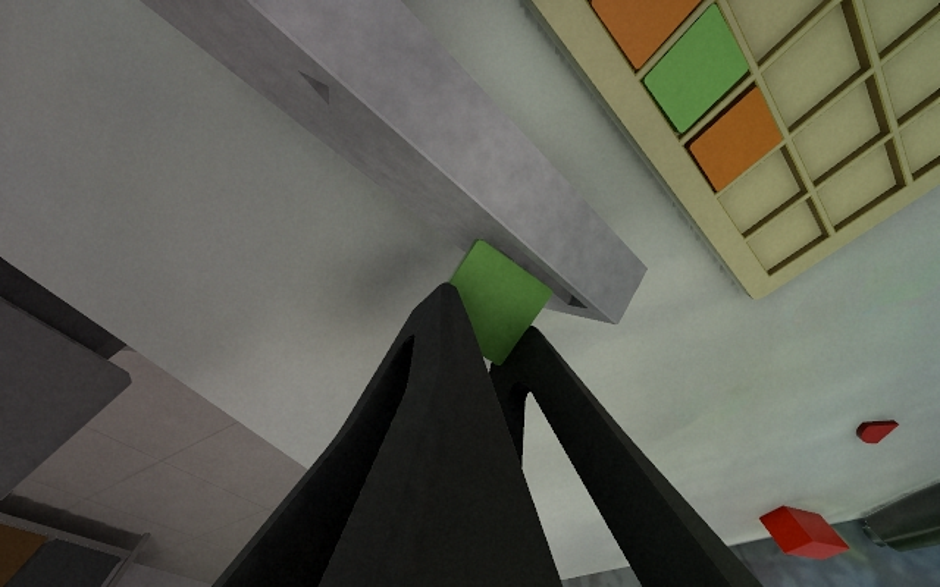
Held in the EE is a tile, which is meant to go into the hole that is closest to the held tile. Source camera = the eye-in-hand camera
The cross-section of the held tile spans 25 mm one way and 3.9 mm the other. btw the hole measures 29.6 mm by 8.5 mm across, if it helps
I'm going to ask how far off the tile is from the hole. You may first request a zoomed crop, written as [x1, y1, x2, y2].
[390, 140, 680, 430]
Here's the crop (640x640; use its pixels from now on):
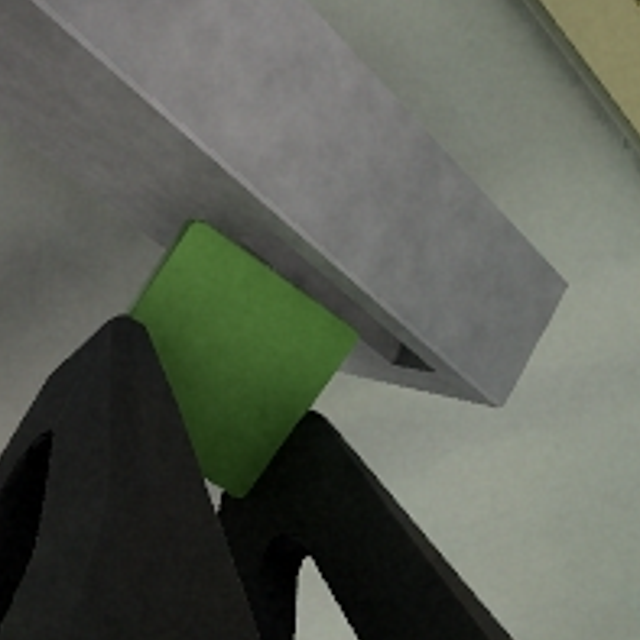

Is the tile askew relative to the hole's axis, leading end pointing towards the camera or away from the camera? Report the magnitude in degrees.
towards, 13°

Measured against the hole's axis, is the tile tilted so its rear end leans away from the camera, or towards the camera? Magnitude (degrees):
away, 13°

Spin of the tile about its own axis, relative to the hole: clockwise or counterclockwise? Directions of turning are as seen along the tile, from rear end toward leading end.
counterclockwise

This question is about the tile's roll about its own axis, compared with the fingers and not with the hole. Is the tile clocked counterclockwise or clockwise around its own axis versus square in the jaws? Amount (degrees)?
counterclockwise, 9°

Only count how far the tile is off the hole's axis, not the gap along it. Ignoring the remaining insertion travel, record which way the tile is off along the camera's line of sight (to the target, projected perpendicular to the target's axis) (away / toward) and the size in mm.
Toward, 4.8 mm

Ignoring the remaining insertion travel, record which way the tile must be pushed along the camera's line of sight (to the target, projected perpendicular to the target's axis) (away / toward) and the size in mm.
Away, 4.8 mm
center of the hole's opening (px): (340, 307)
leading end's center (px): (278, 275)
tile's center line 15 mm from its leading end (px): (205, 380)
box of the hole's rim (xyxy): [237, 234, 439, 374]
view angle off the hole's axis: 72°
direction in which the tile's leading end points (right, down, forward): [0.56, -0.82, -0.08]
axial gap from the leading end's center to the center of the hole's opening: 1.9 mm
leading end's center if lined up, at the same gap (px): (333, 320)
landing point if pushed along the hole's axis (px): (286, 262)
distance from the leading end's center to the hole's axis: 9.6 mm
